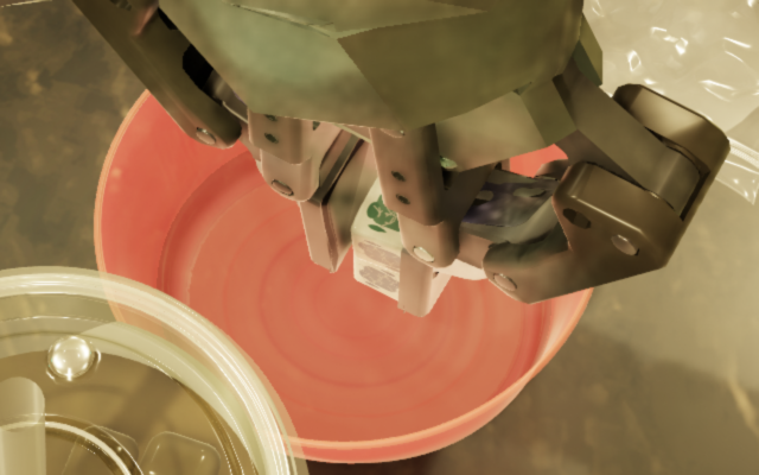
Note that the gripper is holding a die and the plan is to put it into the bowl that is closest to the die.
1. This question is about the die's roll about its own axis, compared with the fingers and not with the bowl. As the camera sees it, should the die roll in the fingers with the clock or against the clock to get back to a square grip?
with the clock
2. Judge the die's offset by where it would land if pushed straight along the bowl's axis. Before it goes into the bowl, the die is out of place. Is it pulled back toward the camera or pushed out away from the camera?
Pulled back
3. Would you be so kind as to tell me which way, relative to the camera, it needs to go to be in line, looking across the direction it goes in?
Away from the camera
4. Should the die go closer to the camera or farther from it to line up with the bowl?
Farther
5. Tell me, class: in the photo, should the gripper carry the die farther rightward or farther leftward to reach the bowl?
It should carry it farther leftward.
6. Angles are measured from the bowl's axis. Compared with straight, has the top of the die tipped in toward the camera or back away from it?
It has tipped 5 degrees in toward the camera.
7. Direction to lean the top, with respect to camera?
Away from the camera.
